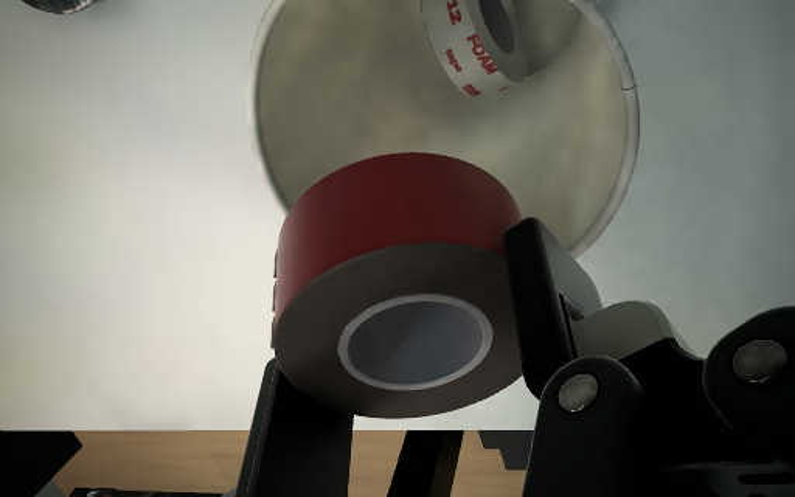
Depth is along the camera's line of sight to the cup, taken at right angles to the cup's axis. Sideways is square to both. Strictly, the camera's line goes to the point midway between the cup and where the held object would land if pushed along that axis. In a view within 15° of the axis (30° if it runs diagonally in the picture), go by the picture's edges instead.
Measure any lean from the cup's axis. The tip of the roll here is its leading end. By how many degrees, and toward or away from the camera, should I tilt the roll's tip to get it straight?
2.8 degrees, away from the camera.

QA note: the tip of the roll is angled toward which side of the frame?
Left

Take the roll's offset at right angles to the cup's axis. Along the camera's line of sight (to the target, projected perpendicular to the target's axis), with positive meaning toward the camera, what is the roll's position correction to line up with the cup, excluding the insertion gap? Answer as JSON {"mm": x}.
{"mm": 17.1}

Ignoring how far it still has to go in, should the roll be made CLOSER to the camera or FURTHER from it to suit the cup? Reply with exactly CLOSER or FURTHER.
CLOSER

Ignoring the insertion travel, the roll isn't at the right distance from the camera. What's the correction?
Bring it closer to the camera.
